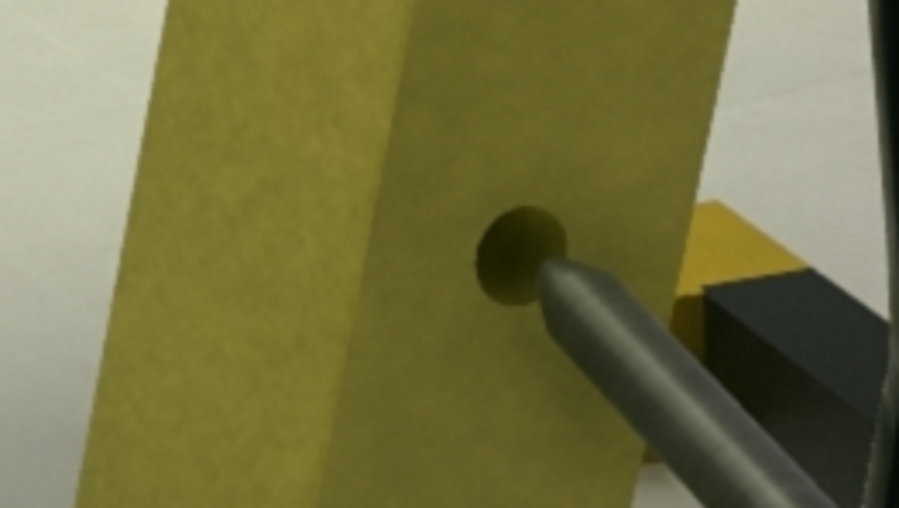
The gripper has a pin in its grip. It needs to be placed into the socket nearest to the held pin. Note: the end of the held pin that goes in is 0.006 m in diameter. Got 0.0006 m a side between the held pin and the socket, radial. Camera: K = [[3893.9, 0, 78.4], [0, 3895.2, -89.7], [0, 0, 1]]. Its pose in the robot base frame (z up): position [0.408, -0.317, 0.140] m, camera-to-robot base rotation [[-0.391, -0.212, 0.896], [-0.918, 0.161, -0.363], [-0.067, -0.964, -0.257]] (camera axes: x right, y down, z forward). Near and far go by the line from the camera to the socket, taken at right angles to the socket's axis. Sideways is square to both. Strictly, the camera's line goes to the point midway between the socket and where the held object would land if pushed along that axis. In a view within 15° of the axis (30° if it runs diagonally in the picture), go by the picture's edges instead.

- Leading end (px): (552, 274)
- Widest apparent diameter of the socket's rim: 105 px
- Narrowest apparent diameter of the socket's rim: 87 px
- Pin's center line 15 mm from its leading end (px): (654, 383)
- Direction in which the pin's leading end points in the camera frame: [-0.33, -0.39, 0.86]
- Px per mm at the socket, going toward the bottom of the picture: 14.6
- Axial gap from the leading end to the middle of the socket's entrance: 3.8 mm
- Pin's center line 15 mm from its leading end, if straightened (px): (669, 342)
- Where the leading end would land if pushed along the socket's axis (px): (524, 257)
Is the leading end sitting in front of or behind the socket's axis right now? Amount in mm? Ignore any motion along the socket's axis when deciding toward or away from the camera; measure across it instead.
0.3 mm behind
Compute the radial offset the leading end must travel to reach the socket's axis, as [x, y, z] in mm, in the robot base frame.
[0.0, 0.2, 0.1]
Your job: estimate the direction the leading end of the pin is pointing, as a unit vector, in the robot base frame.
[0.98, -0.07, 0.18]
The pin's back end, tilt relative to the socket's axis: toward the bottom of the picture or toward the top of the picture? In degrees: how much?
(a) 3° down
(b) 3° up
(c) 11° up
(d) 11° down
d
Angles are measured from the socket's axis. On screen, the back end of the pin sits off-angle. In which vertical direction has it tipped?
Down
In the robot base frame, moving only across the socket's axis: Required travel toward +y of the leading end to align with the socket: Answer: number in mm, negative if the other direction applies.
0.2
